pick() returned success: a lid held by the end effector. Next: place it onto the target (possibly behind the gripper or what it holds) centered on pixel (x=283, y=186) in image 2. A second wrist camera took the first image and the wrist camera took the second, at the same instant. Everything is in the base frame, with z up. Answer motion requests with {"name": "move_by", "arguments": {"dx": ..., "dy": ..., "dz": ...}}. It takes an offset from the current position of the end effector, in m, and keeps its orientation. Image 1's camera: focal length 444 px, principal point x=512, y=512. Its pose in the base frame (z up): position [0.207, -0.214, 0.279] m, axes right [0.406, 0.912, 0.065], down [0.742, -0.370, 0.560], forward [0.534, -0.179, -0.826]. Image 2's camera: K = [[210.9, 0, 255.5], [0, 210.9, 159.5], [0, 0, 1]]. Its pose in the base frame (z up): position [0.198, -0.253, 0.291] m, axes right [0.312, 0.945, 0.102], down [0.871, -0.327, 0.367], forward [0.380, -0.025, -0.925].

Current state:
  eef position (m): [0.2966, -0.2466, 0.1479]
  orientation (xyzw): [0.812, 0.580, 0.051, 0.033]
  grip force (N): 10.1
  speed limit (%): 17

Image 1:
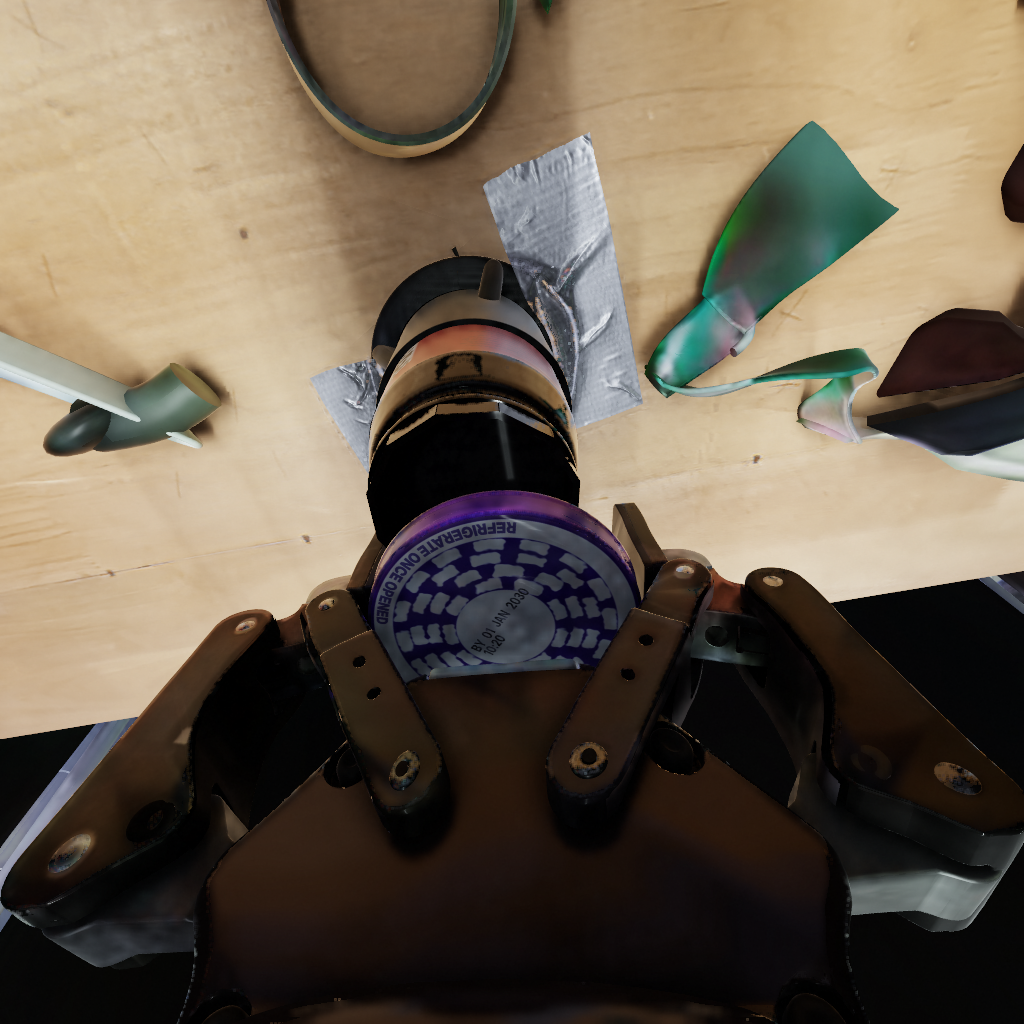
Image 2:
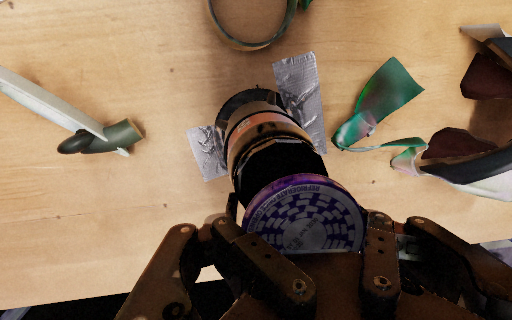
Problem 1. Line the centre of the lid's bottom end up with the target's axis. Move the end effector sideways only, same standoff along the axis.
{"name": "move_by", "arguments": {"dx": -0.0159, "dy": -0.0005, "dz": 0.0000}}
